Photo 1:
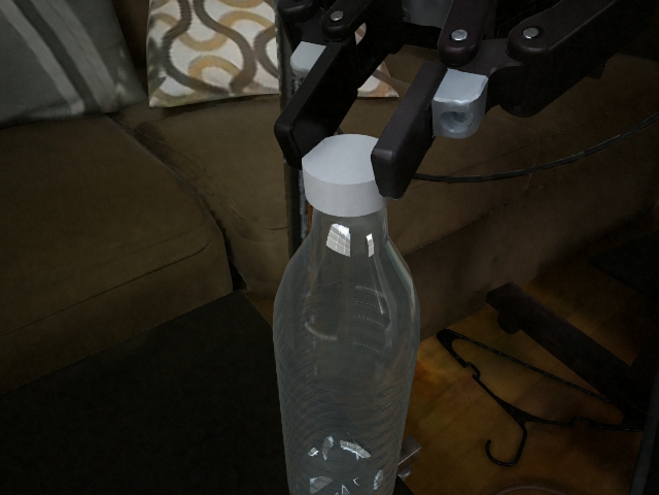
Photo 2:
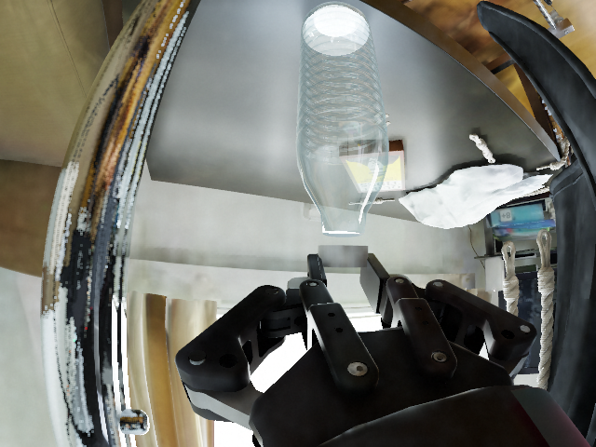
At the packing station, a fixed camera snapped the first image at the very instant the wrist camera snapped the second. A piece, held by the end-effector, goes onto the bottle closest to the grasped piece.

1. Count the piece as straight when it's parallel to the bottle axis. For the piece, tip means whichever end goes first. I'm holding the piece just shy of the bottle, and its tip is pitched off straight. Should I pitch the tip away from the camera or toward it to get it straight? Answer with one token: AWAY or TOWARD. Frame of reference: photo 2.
AWAY

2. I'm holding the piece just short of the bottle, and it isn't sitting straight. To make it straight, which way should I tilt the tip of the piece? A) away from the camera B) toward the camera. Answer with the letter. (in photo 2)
A

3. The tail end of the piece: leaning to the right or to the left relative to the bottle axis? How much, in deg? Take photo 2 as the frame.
Left, 1°
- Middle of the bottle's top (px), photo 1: (350, 207)
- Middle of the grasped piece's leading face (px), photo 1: (349, 189)
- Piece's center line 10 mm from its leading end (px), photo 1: (348, 162)
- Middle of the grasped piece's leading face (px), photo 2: (343, 245)
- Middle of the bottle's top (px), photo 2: (343, 233)
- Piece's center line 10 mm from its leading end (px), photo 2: (342, 262)
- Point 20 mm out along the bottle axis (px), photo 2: (343, 267)
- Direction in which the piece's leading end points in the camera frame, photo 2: [0.02, -1.00, 0.10]
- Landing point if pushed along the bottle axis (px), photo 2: (343, 233)
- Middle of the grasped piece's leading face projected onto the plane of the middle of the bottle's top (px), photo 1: (348, 207)

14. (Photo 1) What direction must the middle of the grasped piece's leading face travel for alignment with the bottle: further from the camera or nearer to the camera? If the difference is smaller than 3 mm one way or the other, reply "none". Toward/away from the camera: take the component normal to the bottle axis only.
none

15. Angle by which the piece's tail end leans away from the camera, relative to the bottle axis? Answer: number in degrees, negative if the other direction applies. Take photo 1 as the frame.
-7

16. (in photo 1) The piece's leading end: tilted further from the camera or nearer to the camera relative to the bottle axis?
Further
